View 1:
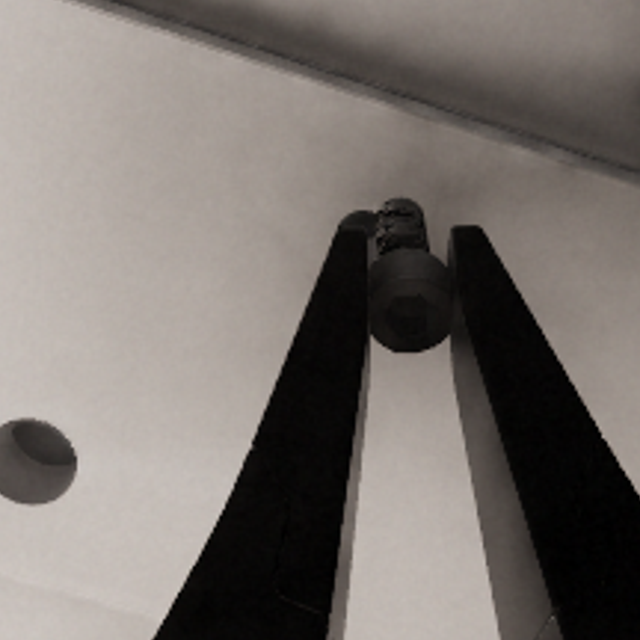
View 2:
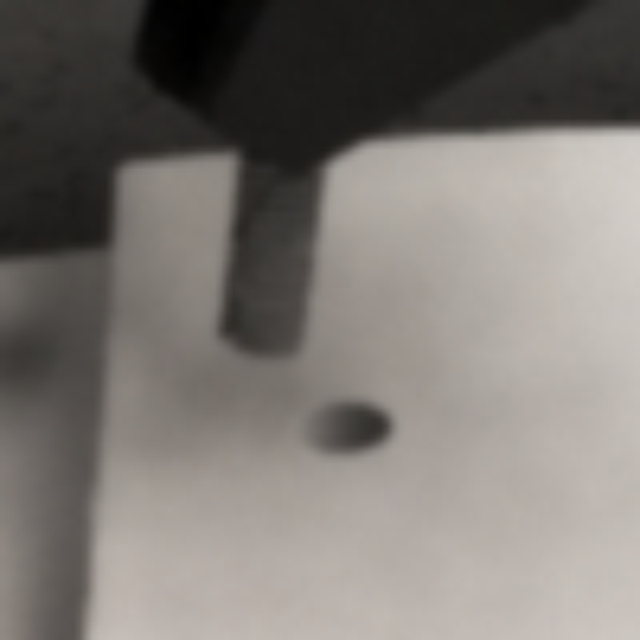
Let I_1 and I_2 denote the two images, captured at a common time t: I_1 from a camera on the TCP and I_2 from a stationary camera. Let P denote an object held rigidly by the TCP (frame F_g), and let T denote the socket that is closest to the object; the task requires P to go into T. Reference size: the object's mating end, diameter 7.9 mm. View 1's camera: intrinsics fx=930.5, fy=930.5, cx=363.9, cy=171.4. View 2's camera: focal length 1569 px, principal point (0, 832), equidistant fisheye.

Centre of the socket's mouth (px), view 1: (363, 236)

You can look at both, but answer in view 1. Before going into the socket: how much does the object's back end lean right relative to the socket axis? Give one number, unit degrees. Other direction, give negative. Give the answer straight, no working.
+1
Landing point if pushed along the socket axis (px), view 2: (267, 410)
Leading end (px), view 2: (260, 341)
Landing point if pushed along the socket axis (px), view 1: (397, 206)

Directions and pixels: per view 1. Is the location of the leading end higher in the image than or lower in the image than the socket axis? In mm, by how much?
Higher, 5 mm

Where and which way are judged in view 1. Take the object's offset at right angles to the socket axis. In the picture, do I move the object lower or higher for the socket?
Move it lower in the picture.
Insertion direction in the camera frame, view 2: [0.18, 0.70, 0.69]

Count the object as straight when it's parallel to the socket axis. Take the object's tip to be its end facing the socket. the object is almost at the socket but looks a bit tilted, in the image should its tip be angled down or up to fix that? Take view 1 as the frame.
its tip should be angled down.

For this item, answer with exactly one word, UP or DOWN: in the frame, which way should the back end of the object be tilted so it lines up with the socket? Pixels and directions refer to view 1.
UP
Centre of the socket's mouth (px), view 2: (342, 425)
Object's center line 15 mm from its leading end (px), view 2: (279, 187)
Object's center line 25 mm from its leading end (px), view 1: (409, 303)
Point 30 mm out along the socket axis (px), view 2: (317, 119)
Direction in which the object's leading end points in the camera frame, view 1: [-0.02, -0.42, 0.91]
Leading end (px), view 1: (399, 217)
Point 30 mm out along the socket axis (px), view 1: (362, 295)
